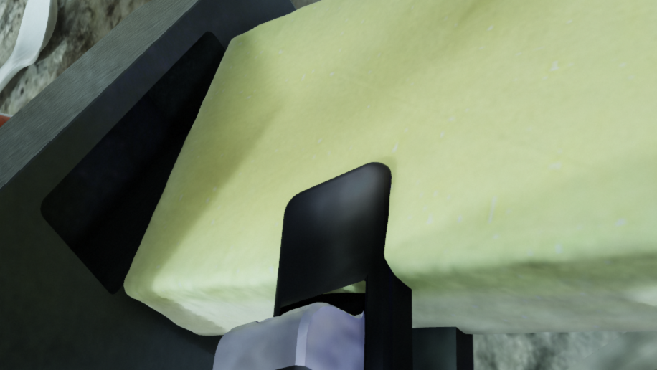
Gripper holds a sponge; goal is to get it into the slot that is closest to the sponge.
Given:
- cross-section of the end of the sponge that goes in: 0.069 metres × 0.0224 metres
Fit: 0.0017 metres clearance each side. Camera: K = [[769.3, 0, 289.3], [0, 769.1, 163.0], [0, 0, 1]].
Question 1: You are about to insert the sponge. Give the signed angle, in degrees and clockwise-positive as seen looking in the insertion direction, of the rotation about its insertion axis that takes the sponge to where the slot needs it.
+17°
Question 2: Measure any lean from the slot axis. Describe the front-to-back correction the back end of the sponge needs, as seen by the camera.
Leaning away from the camera
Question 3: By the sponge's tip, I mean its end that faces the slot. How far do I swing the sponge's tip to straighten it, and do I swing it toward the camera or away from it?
4°, toward the camera
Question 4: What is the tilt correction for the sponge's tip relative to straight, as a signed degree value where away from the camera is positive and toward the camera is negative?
-4°
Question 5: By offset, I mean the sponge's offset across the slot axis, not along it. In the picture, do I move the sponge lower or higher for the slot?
Move it higher in the picture.
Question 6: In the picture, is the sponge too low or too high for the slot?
It's too low in the picture.
